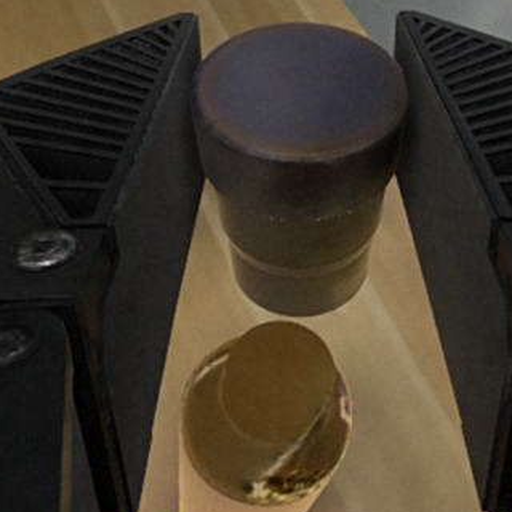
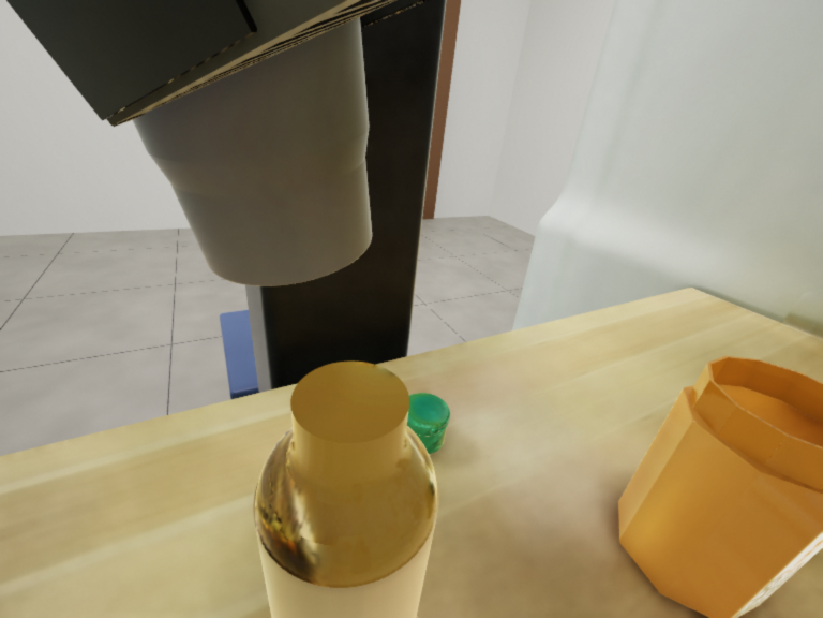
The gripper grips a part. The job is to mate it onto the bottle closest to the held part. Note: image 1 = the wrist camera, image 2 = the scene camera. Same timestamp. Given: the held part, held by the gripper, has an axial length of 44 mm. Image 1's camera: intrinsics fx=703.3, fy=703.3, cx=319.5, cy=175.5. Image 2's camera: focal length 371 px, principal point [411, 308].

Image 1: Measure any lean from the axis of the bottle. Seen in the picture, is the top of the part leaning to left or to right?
left
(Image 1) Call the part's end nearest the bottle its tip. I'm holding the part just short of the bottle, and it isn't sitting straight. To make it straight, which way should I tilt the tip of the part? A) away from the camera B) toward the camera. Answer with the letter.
A
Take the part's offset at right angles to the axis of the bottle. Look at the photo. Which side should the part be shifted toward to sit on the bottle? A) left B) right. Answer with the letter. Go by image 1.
B
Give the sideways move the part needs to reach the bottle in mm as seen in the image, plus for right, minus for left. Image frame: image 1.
+3.0 mm
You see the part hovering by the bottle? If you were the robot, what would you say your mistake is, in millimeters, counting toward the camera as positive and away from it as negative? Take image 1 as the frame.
-9.8 mm
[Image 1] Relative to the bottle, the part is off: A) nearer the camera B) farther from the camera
B
